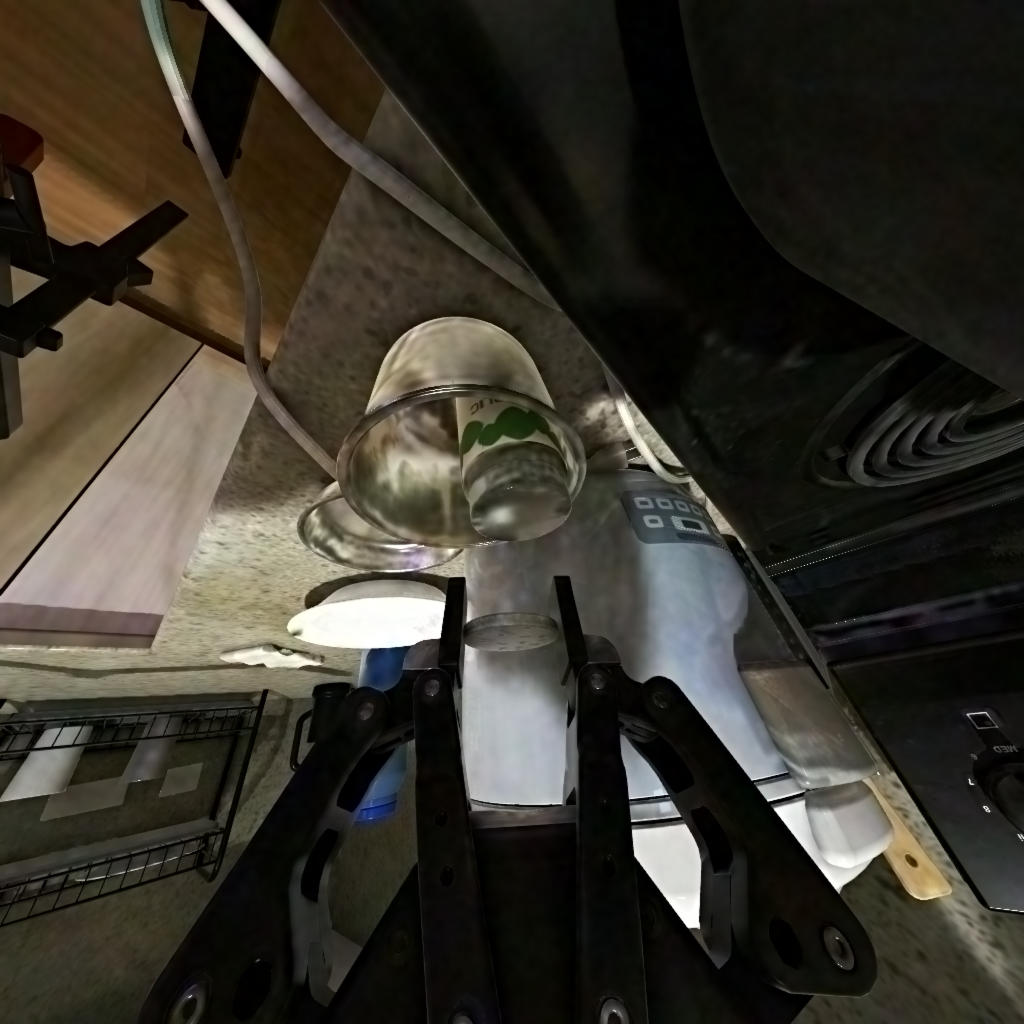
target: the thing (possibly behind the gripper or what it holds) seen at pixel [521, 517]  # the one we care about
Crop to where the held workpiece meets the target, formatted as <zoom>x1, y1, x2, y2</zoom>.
<zoom>390, 450, 620, 680</zoom>
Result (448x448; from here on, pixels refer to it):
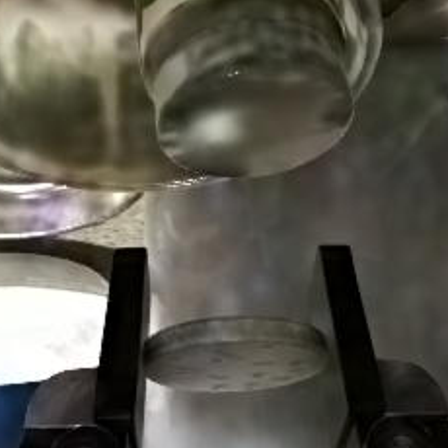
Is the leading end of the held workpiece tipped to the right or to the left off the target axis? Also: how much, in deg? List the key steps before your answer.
Leading end at (234, 345)
10 mm back along its center line: (236, 396)
If it were straight, that would be at (240, 396)
The difference has a component of 3.9 px to the left
At about 4.97 px/mm, that's 3.9 / 4.97 = 0.8 mm
Its back end leans asin(0.8 / 10) = 5° that way, so its leading end points to the right
Answer: Right, 5°
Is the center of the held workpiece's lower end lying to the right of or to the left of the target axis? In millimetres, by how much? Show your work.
Leading end at (234, 345), target at (256, 132)
Gap along the axis ≈ 34.5 mm
Pushed straight on, it lands at (215, 199)
Its miss has a component of 50.3 px to the left
Scale that way ≈ 4.46 px/mm
Offset = 50.3 / 4.46 = 11.3 mm
Answer: Left, 11.3 mm
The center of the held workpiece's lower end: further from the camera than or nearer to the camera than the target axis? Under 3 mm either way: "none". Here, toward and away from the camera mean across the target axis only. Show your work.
Leading end at (234, 345), target at (256, 132)
Gap along the axis ≈ 34.5 mm
Pushed straight on, it lands at (215, 199)
Its miss has a component of 59.8 px further from the camera
Scale that way ≈ 2.2 px/mm
Offset = 59.8 / 2.2 = 27.2 mm
Answer: Further
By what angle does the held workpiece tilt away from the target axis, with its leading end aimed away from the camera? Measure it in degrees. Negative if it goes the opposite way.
3
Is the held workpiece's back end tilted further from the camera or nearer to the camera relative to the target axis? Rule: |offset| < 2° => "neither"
Nearer
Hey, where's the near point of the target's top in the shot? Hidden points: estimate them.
(252, 70)
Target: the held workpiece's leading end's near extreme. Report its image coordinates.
(226, 314)
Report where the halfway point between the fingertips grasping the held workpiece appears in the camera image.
(231, 267)
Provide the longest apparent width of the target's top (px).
200 px
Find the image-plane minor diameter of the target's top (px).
108 px
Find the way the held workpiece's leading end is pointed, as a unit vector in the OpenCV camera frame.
[-0.05, -0.80, 0.59]
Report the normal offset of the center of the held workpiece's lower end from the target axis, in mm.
29.4 mm
